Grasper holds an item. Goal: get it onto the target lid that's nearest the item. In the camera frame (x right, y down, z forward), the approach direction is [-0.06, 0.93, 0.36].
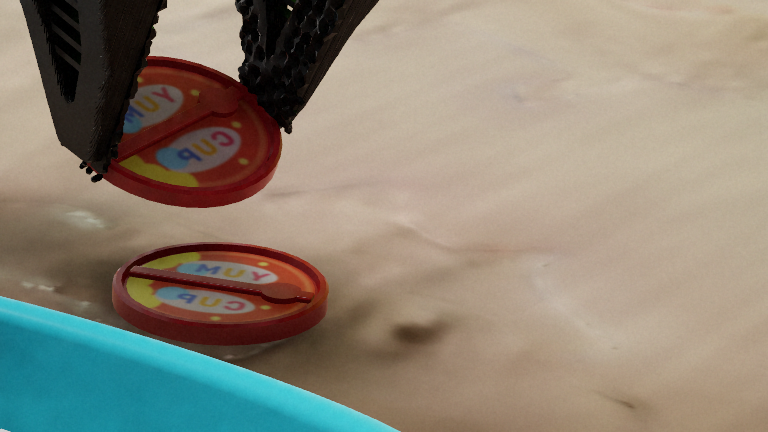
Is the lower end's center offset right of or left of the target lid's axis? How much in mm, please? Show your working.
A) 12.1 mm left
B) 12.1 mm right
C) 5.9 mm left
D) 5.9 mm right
Lower end at [172, 136], target lid at [221, 281]
Gap along the axis ≈ 31.6 mm
Pushed straight on, it lands at [169, 262]
Its miss has a component of 52.2 px left
Scale that way ≈ 4.31 px/mm
Offset = 52.2 / 4.31 = 12.1 mm
Answer: A
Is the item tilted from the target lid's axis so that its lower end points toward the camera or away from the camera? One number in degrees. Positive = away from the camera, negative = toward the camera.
18
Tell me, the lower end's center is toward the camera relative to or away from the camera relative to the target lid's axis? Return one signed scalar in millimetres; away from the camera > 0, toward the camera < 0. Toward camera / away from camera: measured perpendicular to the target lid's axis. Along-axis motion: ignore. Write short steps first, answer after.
Lower end at [172, 136], target lid at [221, 281]
Gap along the axis ≈ 31.6 mm
Pushed straight on, it lands at [169, 262]
Its miss has a component of 17.0 px away from the camera
Scale that way ≈ 1.67 px/mm
Offset = 17.0 / 1.67 = 10.2 mm
Answer: 10.2
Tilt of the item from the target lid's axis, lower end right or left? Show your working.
Lower end at [172, 136]
10 mm back along its center line: [181, 102]
If it were straight, that would be at [174, 95]
The difference has a component of 8.2 px right
At about 4.4 px/mm, that's 8.2 / 4.4 = 1.9 mm
Its tail end leans asin(1.9 / 10) = 11° that way, so its lower end points left
Answer: left
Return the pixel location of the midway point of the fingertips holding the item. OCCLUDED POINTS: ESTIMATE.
[176, 138]
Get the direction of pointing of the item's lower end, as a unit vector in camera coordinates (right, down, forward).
[-0.26, 0.75, 0.61]
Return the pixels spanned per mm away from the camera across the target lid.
1.7
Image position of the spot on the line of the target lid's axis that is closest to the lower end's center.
[225, 153]
